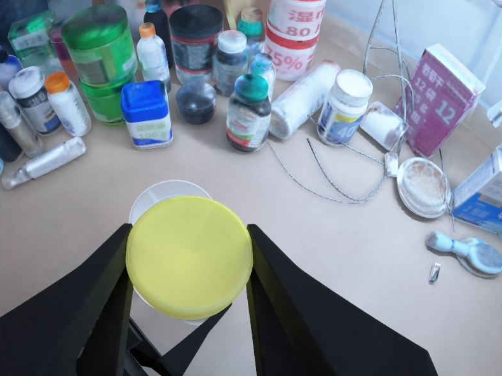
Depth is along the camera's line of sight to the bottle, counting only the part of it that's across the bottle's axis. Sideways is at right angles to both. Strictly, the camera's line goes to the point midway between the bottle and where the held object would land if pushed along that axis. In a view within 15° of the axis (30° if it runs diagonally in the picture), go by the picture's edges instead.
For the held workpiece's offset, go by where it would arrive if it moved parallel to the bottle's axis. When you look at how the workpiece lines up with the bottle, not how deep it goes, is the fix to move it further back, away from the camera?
Yes
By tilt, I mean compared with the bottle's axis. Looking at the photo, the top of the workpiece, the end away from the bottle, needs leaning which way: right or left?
left
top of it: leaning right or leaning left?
right
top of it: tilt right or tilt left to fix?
left
